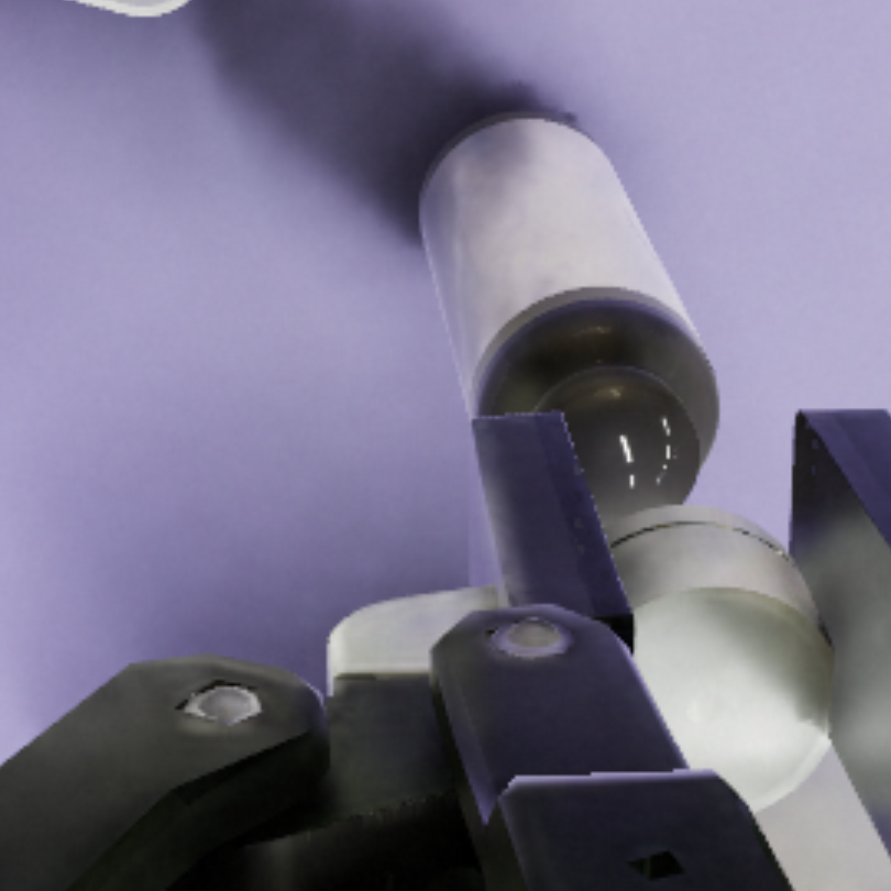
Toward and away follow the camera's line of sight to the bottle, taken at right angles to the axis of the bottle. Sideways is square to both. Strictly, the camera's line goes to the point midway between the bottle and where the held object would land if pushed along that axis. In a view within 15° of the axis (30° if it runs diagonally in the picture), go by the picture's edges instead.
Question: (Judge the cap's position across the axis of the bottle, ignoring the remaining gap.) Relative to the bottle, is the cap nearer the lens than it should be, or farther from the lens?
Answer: Nearer

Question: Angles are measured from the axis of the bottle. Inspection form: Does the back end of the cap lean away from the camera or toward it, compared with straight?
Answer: The back end leans 3.7° toward the camera.
